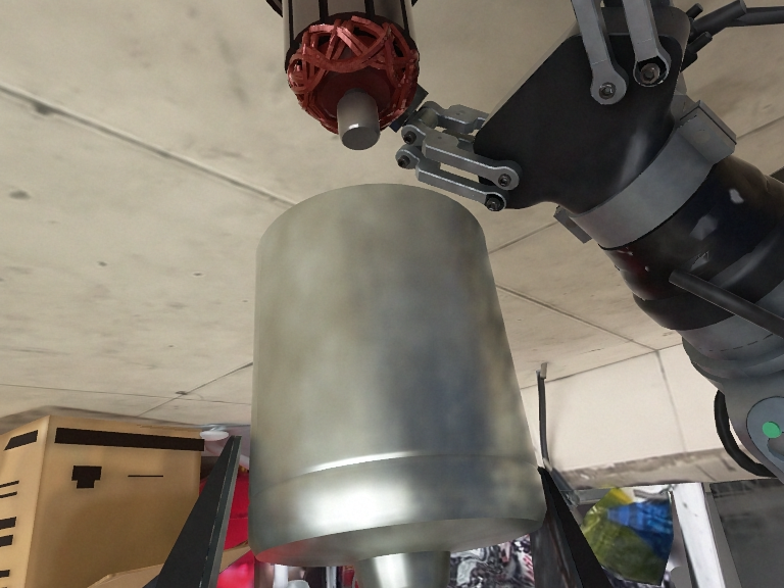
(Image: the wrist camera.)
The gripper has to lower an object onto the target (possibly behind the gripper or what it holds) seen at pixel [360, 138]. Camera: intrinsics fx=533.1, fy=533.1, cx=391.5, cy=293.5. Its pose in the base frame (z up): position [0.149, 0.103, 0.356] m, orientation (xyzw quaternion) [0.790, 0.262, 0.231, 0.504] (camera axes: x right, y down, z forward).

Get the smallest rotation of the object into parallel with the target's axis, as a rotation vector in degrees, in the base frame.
[6, 5, 0]
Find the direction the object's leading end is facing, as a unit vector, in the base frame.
[0.09, -0.11, -0.99]
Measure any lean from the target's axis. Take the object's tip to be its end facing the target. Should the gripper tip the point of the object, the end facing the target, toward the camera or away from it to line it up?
Toward the camera
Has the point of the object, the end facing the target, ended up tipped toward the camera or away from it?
Away from it
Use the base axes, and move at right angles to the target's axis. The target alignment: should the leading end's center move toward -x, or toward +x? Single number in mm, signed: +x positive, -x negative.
-3
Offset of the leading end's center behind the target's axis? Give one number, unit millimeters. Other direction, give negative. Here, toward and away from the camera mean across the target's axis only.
5
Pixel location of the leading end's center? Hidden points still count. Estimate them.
[372, 261]
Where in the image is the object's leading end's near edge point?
[364, 183]
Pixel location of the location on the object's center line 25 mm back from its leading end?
[380, 348]
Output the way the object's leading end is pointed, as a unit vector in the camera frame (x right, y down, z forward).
[-0.10, -0.85, 0.52]
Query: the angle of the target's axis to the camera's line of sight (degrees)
51
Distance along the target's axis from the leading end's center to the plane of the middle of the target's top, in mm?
36 mm
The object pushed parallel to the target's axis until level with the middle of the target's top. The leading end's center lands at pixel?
[361, 150]
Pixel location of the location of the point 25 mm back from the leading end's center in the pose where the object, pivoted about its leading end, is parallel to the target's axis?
[381, 353]
